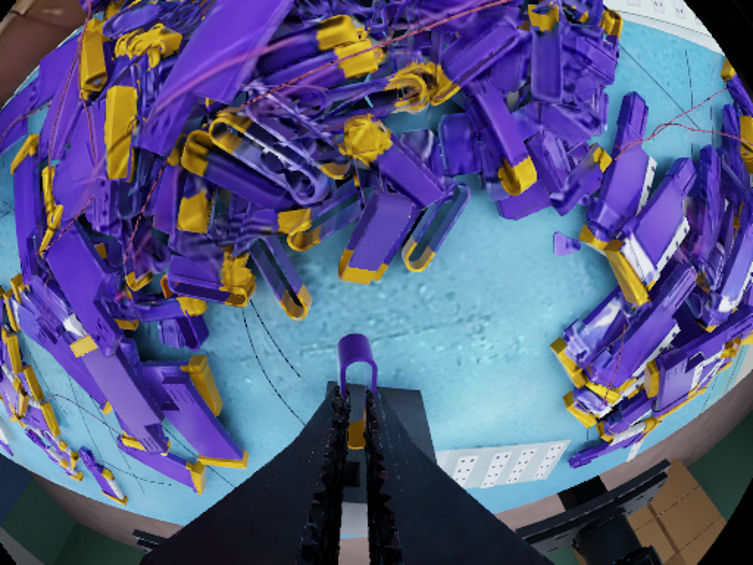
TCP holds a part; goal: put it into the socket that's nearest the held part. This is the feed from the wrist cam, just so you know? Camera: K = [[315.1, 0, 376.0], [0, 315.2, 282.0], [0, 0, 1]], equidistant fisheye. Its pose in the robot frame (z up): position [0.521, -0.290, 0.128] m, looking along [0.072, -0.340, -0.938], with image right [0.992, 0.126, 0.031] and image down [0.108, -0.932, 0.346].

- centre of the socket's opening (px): [345, 472]
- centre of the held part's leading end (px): [355, 436]
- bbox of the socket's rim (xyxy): [329, 459, 359, 487]
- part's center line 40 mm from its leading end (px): [356, 344]
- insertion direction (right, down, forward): [-0.16, 0.93, 0.34]
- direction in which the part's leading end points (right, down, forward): [-0.05, 0.90, 0.43]
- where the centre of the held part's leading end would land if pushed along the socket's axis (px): [349, 467]
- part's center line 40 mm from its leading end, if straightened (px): [374, 338]

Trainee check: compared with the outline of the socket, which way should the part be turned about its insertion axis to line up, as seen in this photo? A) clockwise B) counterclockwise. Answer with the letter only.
A

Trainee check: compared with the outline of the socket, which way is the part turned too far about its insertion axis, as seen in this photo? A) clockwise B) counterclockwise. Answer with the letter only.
B

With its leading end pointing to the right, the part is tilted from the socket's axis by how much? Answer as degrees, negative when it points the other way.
6.1

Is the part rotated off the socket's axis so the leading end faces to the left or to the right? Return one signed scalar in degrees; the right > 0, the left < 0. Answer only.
6.1

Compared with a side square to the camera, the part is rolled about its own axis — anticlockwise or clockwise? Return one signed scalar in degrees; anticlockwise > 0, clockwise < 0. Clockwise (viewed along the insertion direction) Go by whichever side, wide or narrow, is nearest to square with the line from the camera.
7.9

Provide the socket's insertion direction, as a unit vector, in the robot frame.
[-0.04, -1.00, 0.00]

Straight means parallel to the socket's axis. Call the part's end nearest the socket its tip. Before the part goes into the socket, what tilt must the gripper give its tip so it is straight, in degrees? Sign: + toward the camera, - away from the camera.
+5.8°

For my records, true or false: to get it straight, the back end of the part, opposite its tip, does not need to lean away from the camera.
False

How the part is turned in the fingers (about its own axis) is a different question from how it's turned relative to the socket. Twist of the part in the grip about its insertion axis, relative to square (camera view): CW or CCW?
CCW

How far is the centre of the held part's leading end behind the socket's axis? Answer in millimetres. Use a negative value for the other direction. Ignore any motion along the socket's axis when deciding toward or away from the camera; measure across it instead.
2.9

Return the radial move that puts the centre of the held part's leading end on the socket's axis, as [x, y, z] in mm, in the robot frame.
[-1.6, 0.1, 2.8]

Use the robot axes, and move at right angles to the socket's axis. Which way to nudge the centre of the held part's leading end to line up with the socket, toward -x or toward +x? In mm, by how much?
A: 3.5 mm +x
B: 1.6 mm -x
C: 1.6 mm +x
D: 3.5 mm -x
B

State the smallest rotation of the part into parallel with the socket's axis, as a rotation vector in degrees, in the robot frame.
[-5, 0, -7]
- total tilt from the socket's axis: 8.4 degrees
